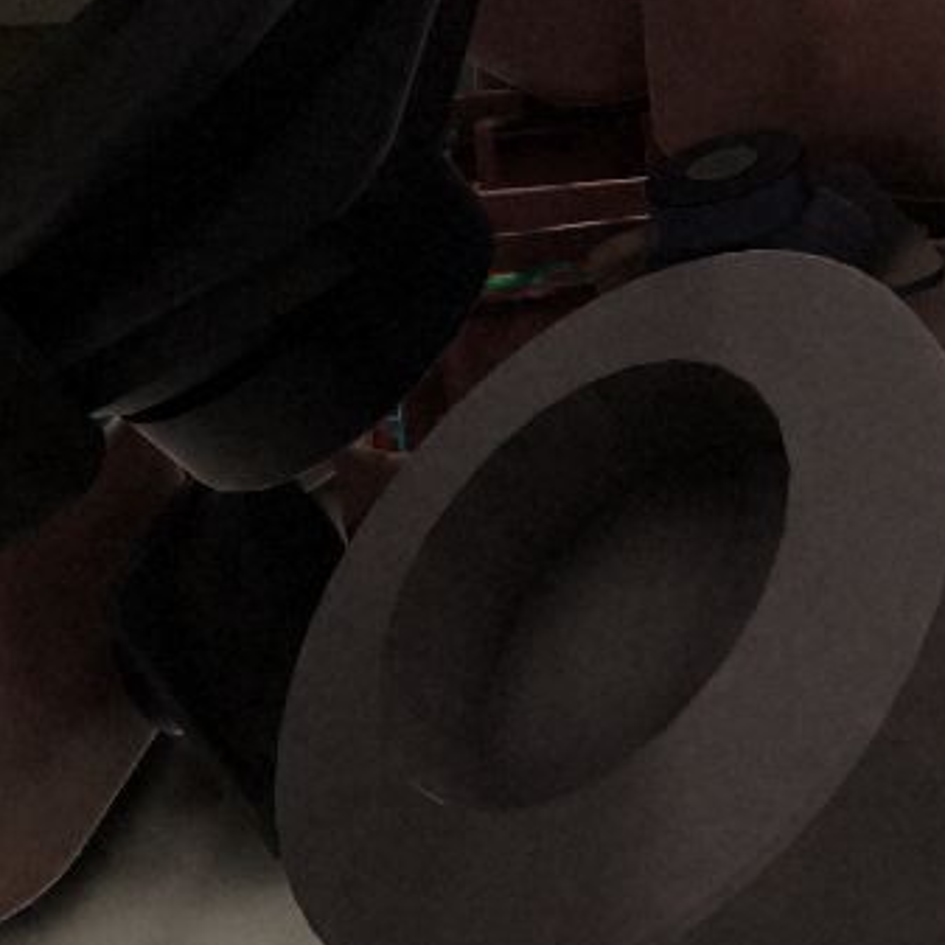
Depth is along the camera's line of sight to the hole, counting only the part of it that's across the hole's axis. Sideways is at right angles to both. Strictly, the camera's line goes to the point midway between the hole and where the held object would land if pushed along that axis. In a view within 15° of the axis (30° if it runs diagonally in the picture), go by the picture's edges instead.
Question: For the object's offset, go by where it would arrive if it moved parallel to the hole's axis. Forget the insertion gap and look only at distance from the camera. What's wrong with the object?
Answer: Too close to the camera.
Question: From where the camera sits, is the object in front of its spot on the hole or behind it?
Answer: in front
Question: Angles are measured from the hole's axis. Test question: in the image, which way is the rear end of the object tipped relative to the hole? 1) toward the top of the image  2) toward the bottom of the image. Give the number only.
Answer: 1
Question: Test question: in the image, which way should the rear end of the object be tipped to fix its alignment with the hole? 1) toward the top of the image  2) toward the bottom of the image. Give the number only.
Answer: 2
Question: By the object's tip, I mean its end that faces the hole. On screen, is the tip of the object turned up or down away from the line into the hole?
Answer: down
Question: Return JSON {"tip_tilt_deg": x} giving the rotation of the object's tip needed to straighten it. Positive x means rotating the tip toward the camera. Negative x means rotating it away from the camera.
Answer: {"tip_tilt_deg": 3}
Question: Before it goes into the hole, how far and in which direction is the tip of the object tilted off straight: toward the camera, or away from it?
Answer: 3° away from the camera
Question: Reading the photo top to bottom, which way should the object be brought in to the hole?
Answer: Toward the bottom
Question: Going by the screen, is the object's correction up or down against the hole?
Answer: The correction is down on the screen.
